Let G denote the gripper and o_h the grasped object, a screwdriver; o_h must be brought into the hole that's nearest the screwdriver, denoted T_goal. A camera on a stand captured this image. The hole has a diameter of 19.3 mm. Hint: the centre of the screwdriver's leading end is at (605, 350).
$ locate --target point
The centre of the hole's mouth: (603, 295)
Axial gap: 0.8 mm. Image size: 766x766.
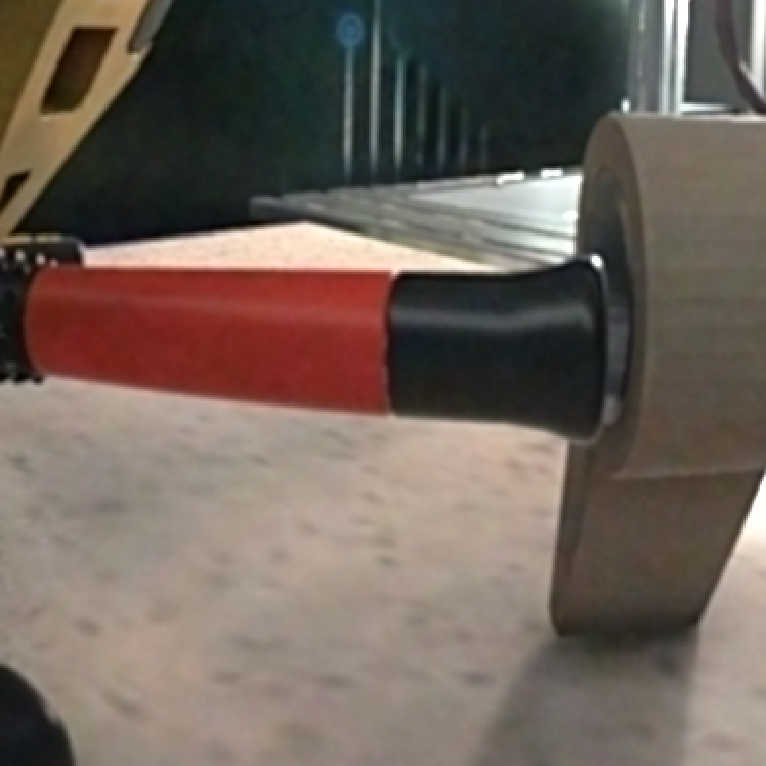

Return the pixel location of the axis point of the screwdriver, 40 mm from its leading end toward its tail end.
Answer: (136, 328)

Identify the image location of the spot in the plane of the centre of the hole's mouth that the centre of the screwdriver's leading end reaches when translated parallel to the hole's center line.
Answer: (615, 350)

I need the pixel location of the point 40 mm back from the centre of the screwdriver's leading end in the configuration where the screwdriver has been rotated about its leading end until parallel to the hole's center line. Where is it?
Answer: (117, 346)

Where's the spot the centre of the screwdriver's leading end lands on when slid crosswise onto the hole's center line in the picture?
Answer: (594, 295)

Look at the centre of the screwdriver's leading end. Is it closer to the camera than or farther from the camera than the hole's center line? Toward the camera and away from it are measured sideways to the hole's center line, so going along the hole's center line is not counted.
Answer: Closer

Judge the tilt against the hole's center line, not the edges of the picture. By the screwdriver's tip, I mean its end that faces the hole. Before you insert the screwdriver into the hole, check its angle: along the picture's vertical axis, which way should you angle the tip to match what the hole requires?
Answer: Up

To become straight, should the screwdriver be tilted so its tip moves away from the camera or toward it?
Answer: It should be tilted so its tip moves away from the camera.

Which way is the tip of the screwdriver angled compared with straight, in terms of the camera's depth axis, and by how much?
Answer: Toward the camera, 6.7°

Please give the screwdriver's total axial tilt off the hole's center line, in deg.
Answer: 7.0 deg
